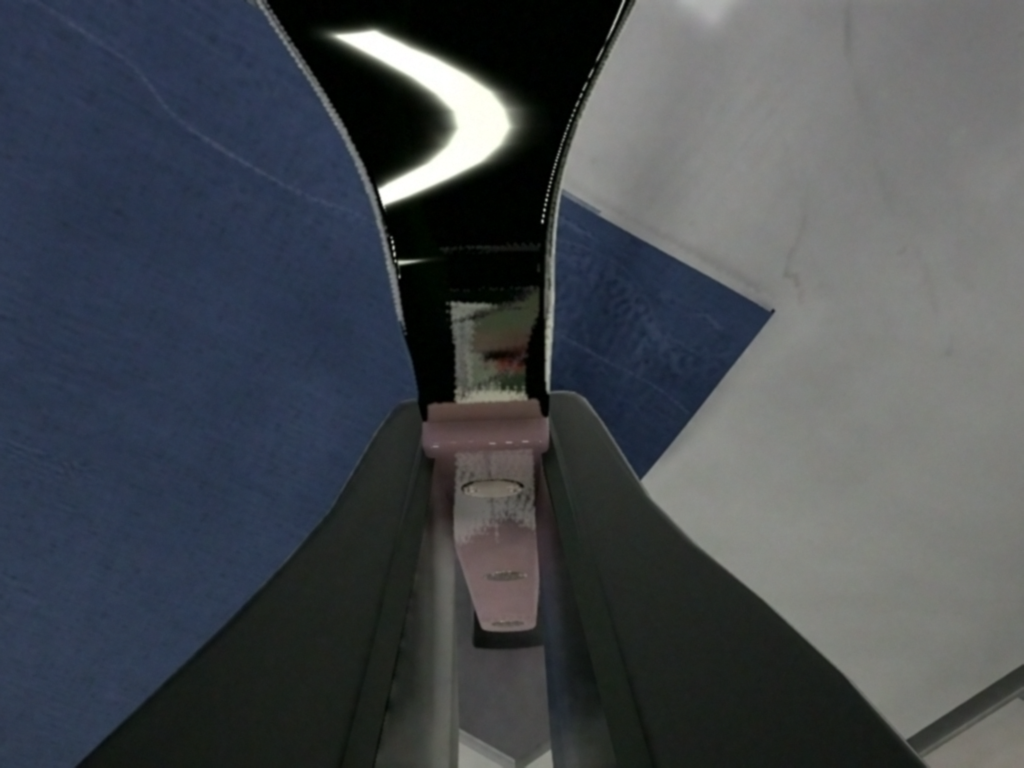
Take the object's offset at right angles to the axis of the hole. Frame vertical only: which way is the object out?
Toward the top

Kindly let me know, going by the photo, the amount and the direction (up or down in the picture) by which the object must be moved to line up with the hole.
Down, 1 mm

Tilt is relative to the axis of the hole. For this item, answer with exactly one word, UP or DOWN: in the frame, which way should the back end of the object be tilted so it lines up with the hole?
UP

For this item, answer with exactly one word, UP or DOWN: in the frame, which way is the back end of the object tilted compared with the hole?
DOWN
